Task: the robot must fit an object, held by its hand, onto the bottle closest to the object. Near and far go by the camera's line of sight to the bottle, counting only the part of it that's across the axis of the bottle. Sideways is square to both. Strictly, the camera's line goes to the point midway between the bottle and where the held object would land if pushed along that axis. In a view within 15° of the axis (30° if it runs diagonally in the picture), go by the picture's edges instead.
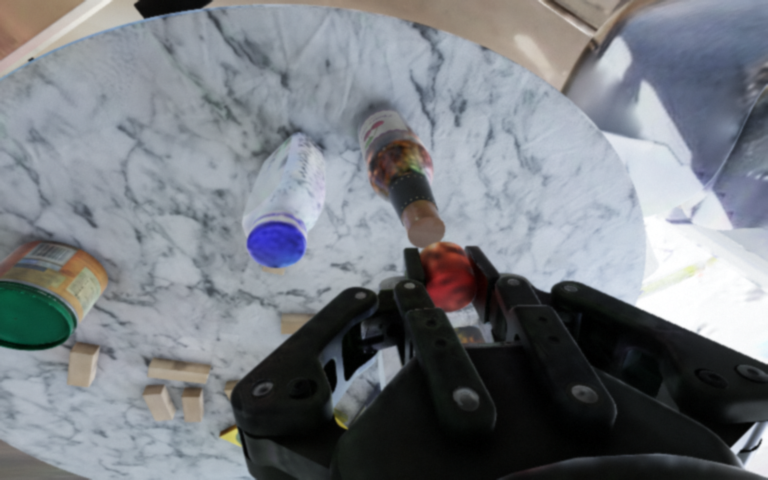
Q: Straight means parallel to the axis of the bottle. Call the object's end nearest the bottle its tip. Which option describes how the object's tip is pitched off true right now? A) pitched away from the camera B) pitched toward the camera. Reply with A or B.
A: A
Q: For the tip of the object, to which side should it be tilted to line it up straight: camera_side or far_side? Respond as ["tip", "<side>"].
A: ["tip", "camera_side"]
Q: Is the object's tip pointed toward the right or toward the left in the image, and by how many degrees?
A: Toward the right, 4°
